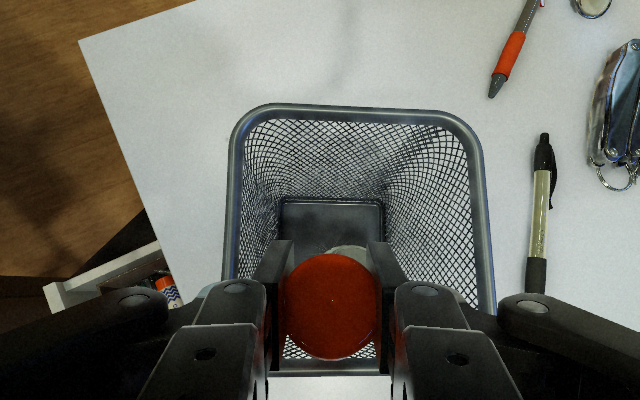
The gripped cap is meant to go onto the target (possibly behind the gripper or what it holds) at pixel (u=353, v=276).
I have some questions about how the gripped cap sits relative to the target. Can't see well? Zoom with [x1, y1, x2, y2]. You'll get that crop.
[220, 180, 440, 400]
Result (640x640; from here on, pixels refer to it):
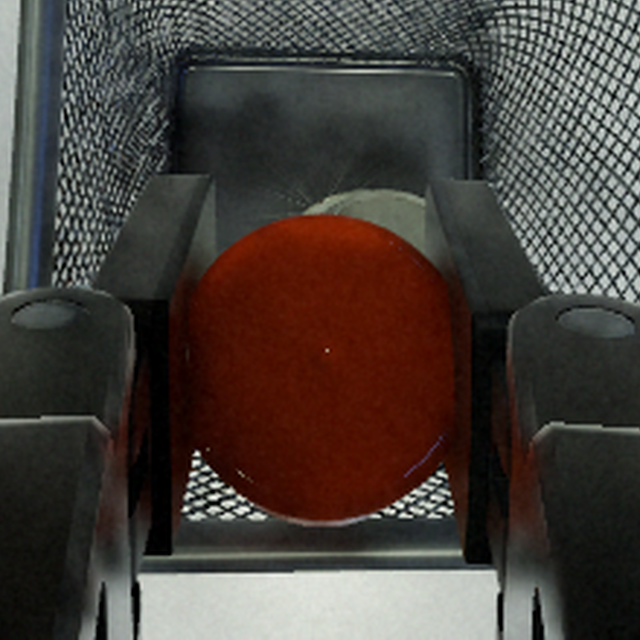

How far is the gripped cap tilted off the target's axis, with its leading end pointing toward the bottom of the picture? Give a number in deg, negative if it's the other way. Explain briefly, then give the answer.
Leading end at [320, 390]
20 mm back along its center line: [322, 364]
If it were straight, that would be at [344, 410]
The difference has a component of 45.8 px toward the top of the picture
At about 11.44 px/mm, that's 45.8 / 11.44 = 4.0 mm
Its rear end leans asin(4.0 / 20) = 12° that way, so its leading end points toward the bottom of the picture
So: 12

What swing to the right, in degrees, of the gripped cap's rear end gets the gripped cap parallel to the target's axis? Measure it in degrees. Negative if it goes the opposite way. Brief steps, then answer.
Leading end at [320, 390]
20 mm back along its center line: [322, 364]
If it were straight, that would be at [344, 410]
The difference has a component of 20.8 px to the left
At about 10.95 px/mm, that's 20.8 / 10.95 = 1.9 mm
Its rear end leans asin(1.9 / 20) = 5° that way, so its leading end points to the right
So: 5

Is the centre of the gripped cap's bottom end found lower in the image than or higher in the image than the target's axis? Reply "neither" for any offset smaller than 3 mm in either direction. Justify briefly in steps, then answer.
Leading end at [320, 390], target at [386, 281]
Gap along the axis ≈ 20.9 mm
Pushed straight on, it lands at [303, 375]
Its miss has a component of 94.1 px toward the bottom of the picture
Scale that way ≈ 8.06 px/mm
Offset = 94.1 / 8.06 = 11.7 mm
So: Lower

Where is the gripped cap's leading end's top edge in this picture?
[320, 265]

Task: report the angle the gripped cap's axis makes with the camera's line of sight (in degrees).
7°

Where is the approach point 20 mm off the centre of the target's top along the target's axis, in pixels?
[416, 280]

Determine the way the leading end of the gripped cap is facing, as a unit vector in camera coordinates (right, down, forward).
[0.02, 0.39, 0.92]

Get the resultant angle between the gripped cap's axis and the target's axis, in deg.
13°
